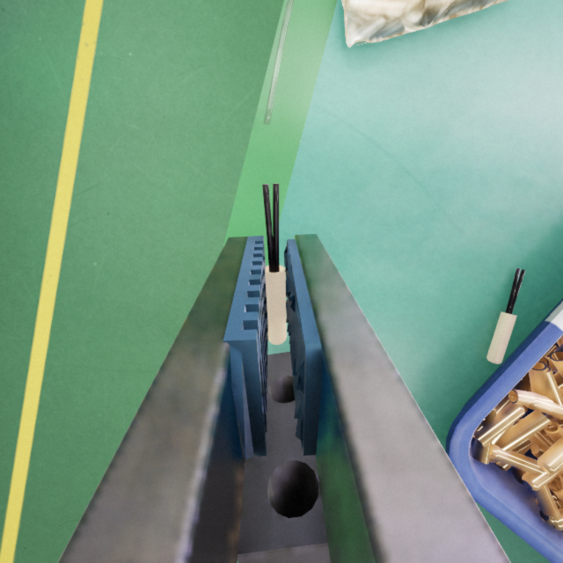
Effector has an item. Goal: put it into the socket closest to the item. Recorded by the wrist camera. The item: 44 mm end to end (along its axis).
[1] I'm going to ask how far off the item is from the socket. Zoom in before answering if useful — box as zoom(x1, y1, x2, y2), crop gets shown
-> zoom(180, 220, 390, 430)
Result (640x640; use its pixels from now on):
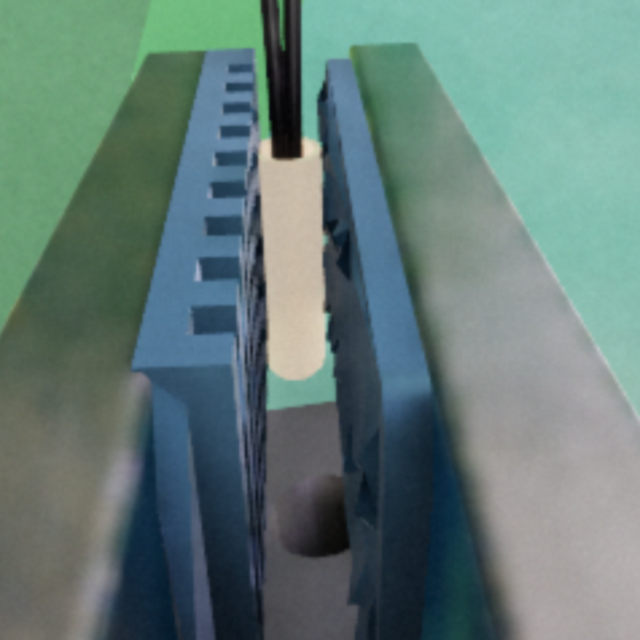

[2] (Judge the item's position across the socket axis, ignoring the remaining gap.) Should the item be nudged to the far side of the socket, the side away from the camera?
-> Yes

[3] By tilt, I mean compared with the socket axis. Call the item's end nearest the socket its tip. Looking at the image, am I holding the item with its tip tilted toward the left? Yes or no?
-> Yes

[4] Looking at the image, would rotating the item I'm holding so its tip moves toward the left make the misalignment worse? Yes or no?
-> Yes

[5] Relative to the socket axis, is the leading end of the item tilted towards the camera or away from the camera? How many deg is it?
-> 5° away

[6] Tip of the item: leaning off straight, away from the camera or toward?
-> Away
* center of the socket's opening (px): (322, 513)
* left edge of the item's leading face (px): (266, 370)
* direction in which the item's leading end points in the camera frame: [0.03, 0.90, 0.44]
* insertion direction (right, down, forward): [0.14, 0.92, 0.37]
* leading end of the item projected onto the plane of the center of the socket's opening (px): (322, 520)
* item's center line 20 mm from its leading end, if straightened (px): (262, 176)
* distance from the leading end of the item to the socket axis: 1.0 mm
